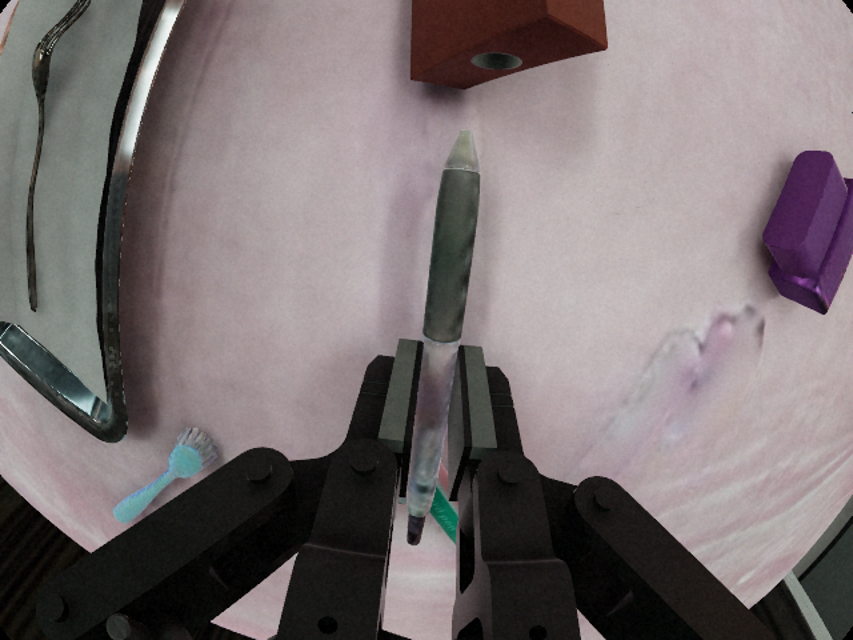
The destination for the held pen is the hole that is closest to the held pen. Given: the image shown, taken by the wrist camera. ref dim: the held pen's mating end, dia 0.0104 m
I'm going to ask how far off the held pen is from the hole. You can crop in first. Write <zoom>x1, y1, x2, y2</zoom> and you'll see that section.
<zoom>240, 0, 560, 320</zoom>
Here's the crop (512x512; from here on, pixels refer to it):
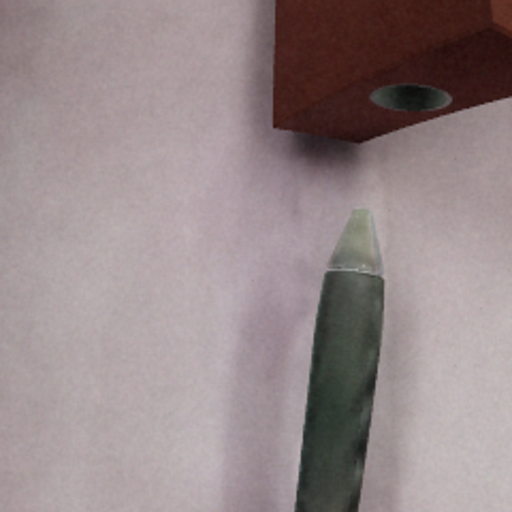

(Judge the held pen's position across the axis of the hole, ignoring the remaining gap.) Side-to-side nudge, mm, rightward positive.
7 mm

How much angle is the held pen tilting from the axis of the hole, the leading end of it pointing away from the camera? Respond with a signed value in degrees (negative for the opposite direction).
1

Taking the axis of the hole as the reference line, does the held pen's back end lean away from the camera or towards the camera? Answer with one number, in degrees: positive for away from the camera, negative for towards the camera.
-1

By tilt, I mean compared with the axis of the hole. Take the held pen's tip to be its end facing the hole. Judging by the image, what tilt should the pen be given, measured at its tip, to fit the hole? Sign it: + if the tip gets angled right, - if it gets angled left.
-5°

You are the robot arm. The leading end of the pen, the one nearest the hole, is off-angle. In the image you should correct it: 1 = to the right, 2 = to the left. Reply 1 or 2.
2
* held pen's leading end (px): (362, 209)
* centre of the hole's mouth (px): (410, 98)
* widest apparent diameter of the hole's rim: 72 px
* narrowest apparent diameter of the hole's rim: 24 px
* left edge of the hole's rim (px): (374, 97)
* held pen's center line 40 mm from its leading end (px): (333, 461)
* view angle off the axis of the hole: 69°
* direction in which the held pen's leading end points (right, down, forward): [0.10, -0.94, -0.33]
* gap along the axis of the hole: 19 mm
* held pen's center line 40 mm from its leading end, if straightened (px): (354, 462)
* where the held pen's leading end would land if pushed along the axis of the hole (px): (363, 96)
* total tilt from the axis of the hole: 5°
